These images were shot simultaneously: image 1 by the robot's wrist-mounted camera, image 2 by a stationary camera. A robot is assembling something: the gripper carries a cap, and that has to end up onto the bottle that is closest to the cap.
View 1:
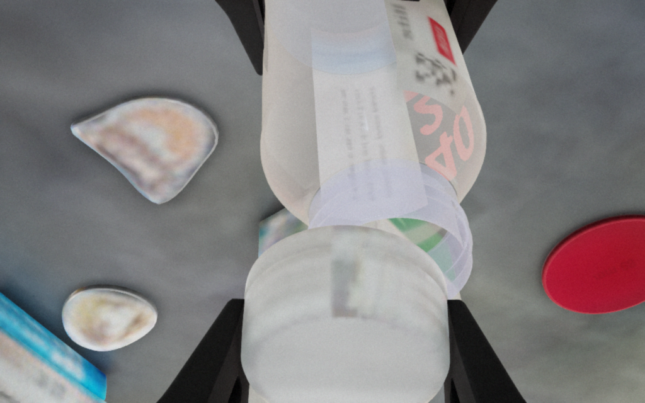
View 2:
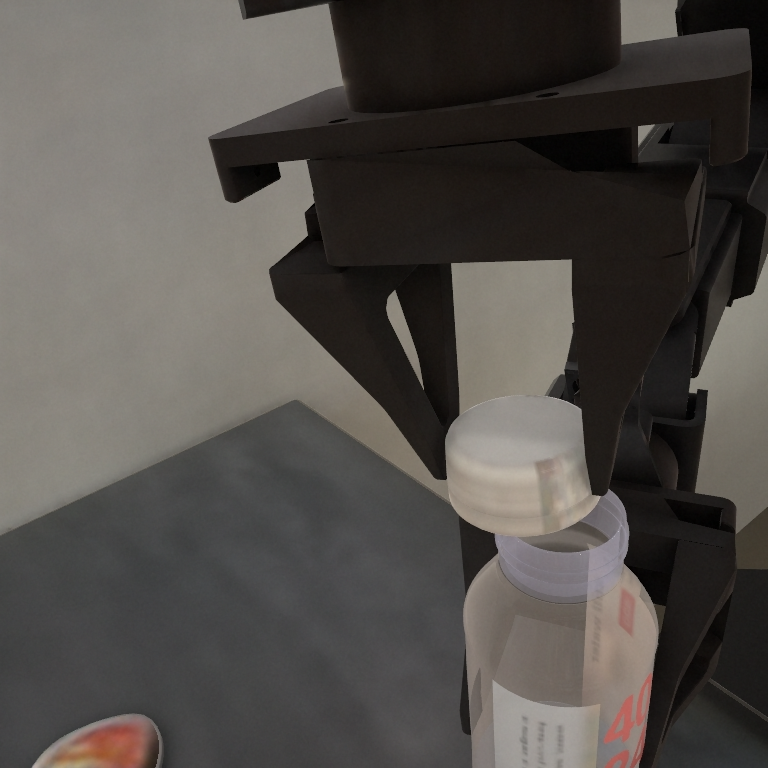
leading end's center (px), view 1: (346, 293)
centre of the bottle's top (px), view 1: (392, 273)
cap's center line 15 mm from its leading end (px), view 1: (344, 351)
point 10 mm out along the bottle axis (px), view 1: (397, 309)
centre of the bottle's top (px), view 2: (560, 510)
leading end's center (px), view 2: (524, 489)
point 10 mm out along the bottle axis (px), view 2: (561, 481)
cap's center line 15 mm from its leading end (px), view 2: (519, 444)
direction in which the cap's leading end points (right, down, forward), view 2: [0.17, 0.87, 0.46]
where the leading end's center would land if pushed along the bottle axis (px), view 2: (524, 503)
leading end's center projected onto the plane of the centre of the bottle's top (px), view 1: (344, 275)
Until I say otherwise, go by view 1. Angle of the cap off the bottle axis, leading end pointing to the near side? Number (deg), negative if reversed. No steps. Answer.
-1
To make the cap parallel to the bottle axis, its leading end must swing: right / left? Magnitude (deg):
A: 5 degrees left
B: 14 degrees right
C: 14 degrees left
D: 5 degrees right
A
